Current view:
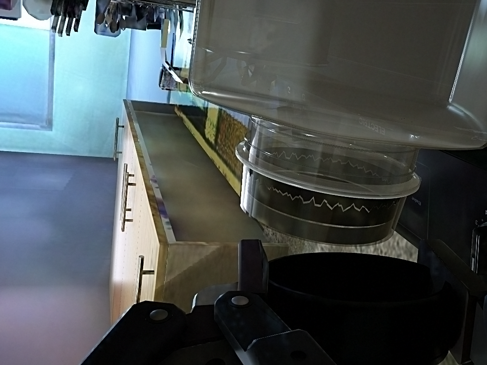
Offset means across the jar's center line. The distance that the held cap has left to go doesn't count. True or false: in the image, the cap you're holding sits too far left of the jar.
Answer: False

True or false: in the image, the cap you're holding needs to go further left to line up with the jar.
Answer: True

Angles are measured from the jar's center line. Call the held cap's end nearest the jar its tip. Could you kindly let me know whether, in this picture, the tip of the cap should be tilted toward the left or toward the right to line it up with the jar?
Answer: The tip should be tilted toward the right.

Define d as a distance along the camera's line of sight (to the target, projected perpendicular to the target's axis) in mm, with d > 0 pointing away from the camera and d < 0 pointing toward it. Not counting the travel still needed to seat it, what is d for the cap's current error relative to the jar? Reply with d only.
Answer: -12.6

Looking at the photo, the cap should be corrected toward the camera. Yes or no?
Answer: No

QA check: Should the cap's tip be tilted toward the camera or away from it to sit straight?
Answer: The tip should be tilted 11° toward the camera.
